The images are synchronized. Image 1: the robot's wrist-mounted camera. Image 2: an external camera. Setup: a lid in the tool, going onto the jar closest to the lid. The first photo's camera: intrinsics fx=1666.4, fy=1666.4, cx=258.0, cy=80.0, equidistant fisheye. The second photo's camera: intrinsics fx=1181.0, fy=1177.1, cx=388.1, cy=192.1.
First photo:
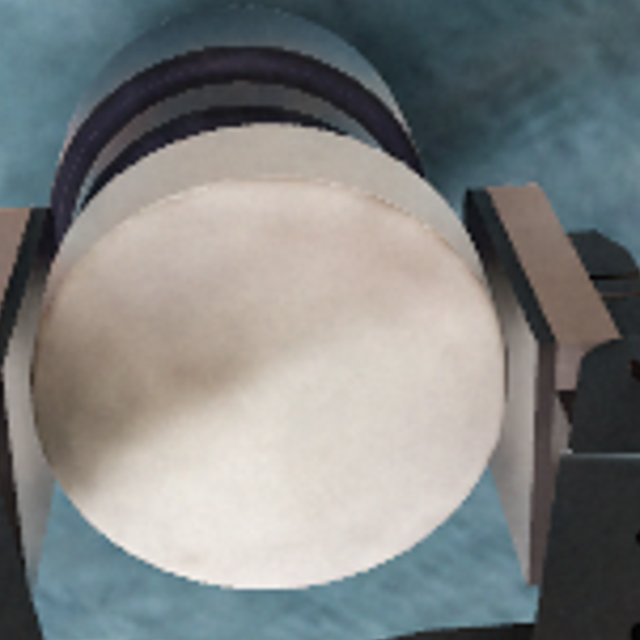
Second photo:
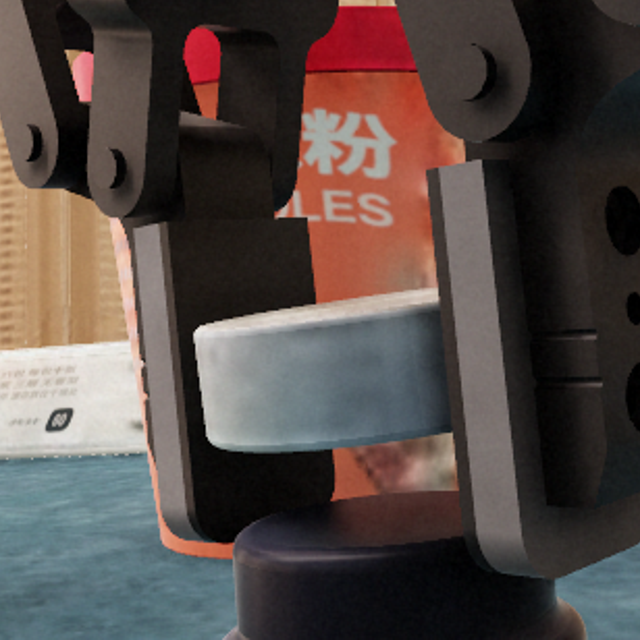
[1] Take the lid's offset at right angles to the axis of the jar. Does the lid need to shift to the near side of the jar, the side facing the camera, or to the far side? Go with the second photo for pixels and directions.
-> far
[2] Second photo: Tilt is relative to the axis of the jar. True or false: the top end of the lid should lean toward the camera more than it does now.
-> False
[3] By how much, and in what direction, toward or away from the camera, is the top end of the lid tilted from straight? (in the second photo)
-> 2° toward the camera
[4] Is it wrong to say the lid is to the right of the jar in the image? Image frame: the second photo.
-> No
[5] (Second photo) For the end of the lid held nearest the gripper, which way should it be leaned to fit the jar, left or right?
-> right
